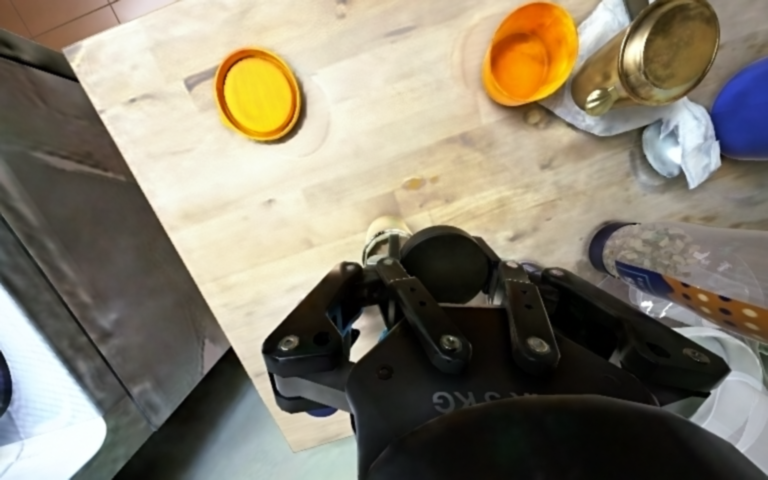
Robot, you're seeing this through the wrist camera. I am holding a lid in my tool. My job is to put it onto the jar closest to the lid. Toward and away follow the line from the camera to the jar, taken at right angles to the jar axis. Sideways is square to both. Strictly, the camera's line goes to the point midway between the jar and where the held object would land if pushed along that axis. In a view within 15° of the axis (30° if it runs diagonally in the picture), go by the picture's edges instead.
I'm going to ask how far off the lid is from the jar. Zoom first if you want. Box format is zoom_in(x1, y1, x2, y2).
zoom_in(330, 150, 580, 400)
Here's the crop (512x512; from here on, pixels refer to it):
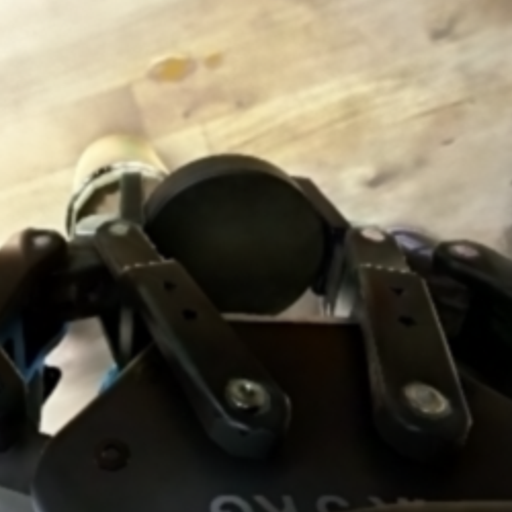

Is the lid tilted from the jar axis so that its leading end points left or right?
Right

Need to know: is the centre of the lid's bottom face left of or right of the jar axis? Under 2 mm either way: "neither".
Right

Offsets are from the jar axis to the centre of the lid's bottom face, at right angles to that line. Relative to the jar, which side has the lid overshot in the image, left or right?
Right

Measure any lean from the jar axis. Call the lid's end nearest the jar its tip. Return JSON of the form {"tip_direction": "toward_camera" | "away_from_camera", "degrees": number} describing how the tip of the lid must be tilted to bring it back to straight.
{"tip_direction": "away_from_camera", "degrees": 7}

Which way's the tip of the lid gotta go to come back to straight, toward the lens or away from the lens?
Away

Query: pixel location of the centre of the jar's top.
(130, 233)

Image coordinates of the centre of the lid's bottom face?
(223, 233)

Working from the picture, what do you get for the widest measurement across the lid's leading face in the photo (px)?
174 px

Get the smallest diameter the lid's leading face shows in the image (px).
149 px

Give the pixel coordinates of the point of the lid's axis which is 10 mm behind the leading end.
(229, 250)

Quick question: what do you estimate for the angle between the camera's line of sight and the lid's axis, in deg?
30°

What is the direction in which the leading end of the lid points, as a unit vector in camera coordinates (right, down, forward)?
[0.04, -0.38, 0.92]

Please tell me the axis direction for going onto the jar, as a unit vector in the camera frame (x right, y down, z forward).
[-0.02, -0.24, 0.97]

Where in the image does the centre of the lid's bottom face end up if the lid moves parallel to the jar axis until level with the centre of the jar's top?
(203, 205)

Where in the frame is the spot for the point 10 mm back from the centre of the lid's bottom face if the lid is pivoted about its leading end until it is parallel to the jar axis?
(231, 245)

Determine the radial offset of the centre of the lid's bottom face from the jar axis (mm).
27.4 mm

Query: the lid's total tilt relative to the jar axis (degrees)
10°
